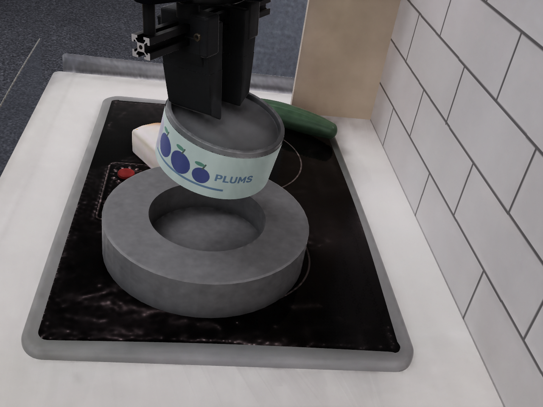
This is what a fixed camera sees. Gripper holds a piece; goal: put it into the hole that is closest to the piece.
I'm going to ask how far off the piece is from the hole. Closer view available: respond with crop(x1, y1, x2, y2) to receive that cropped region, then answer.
crop(100, 70, 360, 330)
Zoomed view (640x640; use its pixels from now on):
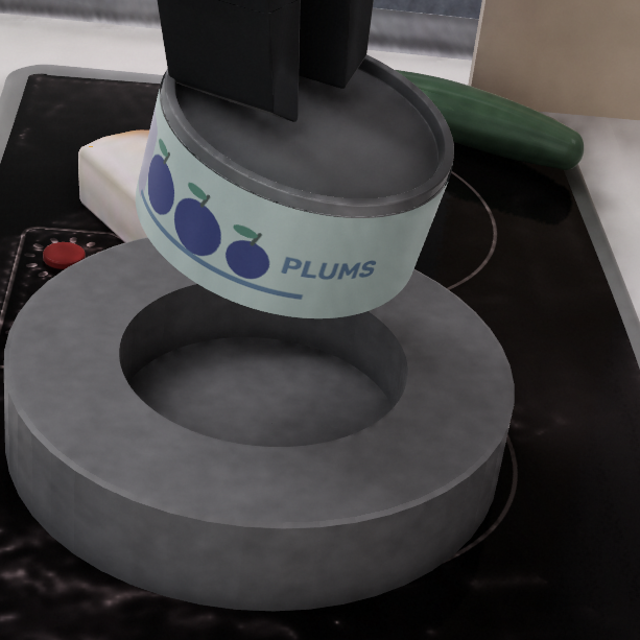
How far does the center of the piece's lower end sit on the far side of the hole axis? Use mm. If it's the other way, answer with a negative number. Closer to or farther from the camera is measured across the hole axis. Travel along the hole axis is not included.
3.9
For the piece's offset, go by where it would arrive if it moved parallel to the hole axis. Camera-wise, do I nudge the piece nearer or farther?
nearer
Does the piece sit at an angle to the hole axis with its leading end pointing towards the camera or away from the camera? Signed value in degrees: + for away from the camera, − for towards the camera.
6
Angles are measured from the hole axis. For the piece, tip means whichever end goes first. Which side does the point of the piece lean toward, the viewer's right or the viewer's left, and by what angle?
The viewer's left, 9°
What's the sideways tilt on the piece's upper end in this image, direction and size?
Right, 9°
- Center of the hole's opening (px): x=265, y=356
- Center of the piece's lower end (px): x=278, y=221
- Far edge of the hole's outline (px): x=273, y=279
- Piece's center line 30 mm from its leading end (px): x=312, y=111
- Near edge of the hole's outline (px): x=256, y=445
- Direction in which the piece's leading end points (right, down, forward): [-0.30, 0.73, 0.62]
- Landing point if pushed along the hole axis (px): x=266, y=346
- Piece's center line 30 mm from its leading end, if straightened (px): x=290, y=99
